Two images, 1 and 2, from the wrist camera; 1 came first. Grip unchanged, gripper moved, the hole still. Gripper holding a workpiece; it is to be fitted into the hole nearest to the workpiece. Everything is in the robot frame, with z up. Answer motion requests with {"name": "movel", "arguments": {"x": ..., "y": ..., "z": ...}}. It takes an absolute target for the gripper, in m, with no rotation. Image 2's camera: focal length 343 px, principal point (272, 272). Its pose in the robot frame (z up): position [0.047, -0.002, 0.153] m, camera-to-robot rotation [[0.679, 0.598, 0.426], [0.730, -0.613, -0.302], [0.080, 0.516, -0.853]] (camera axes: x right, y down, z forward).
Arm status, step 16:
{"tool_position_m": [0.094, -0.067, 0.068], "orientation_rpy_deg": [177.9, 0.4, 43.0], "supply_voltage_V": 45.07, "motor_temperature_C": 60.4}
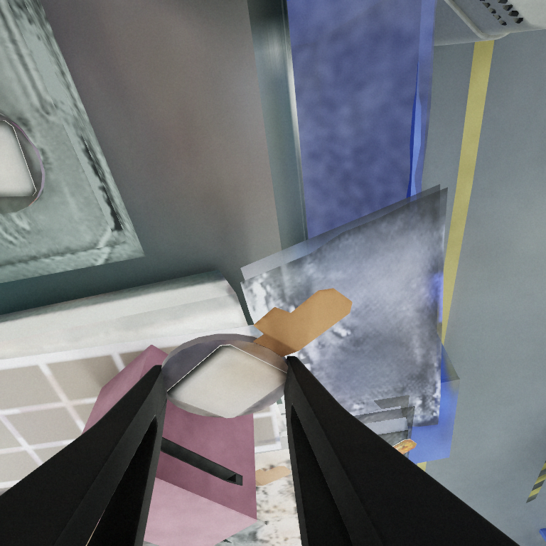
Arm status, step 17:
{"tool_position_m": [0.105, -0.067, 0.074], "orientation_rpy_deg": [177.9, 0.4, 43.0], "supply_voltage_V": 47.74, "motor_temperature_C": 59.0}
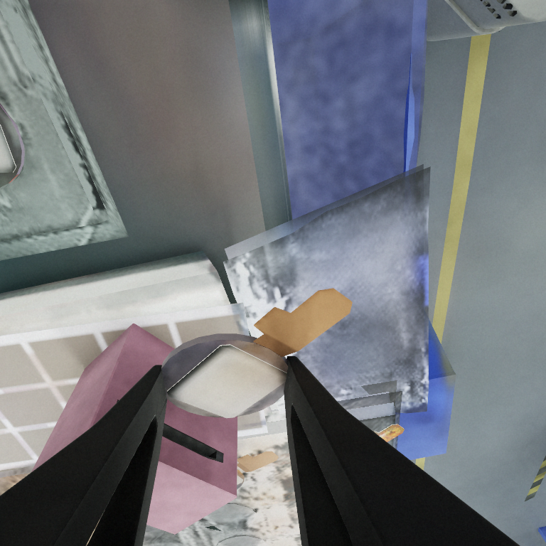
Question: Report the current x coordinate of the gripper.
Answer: 0.105

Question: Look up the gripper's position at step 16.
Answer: [0.094, -0.067, 0.068]
